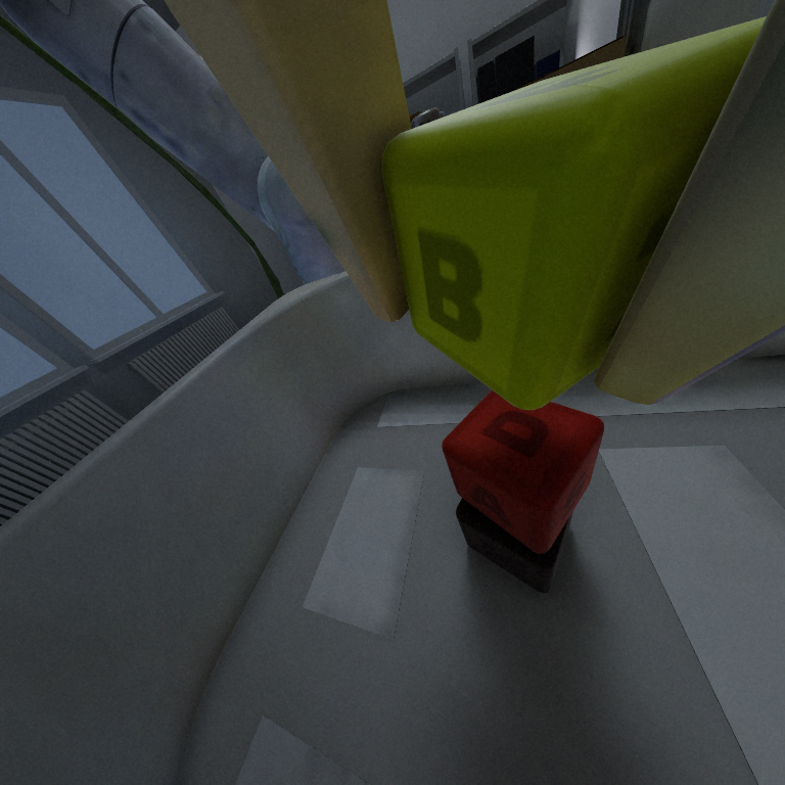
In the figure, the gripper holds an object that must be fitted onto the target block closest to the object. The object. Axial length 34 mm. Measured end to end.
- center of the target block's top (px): (515, 429)
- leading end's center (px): (518, 331)
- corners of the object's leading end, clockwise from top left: (413, 334), (514, 278), (660, 326), (526, 421)
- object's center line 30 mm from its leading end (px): (551, 135)
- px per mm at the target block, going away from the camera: 2.6
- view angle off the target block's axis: 40 degrees
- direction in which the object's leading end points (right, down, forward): [0.23, 0.65, 0.73]
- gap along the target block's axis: 33 mm
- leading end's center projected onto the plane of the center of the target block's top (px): (521, 431)
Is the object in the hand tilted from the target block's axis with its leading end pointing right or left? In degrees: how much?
left, 8 degrees
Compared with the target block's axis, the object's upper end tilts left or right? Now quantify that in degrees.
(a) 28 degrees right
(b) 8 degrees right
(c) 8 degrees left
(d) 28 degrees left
b
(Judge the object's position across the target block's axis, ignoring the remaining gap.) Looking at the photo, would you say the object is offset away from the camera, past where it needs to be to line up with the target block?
No
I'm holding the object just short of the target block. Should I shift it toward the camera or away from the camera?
I should shift it away from the camera.
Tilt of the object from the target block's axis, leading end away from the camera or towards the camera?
away
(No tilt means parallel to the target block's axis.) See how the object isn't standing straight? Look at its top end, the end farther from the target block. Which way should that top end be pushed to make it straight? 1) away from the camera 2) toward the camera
1
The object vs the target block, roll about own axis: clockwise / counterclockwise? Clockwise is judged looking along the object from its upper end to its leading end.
clockwise
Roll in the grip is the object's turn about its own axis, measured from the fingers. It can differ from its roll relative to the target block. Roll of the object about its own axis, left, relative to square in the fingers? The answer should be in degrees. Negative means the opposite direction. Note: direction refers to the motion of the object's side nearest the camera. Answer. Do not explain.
17
